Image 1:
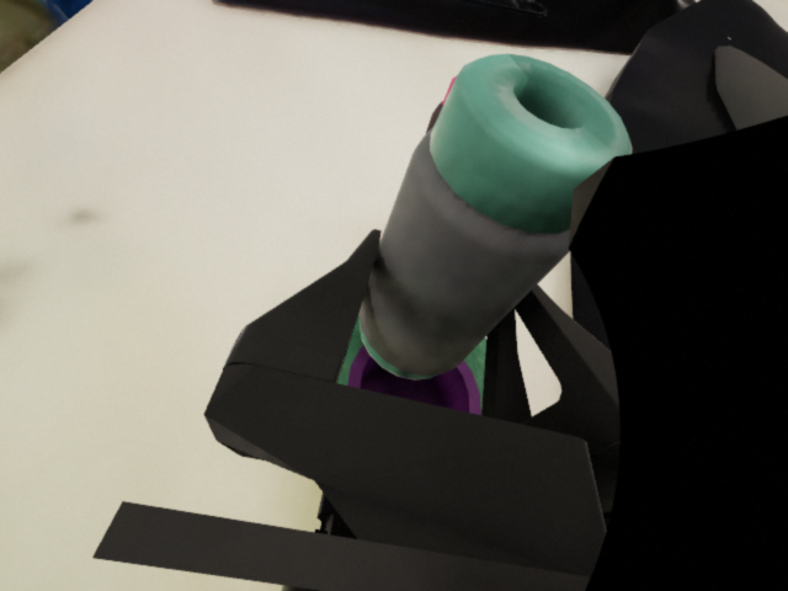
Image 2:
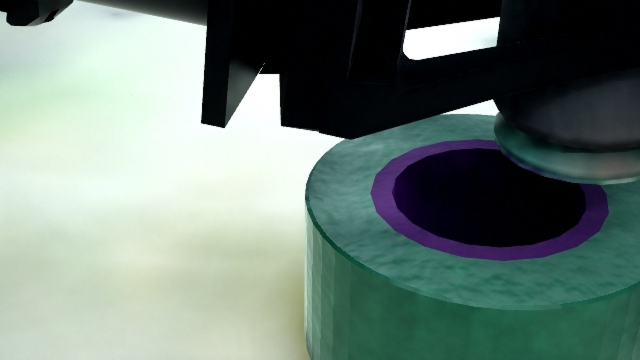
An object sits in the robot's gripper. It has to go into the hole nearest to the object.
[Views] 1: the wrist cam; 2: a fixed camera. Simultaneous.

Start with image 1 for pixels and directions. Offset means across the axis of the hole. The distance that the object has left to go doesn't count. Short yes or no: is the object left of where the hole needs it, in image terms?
Yes
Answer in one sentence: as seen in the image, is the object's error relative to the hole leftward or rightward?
Its error is leftward.
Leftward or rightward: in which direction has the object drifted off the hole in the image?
Leftward
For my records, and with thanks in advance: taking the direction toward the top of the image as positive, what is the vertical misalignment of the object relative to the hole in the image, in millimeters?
+25 mm
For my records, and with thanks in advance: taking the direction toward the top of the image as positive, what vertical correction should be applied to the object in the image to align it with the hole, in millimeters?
-25 mm
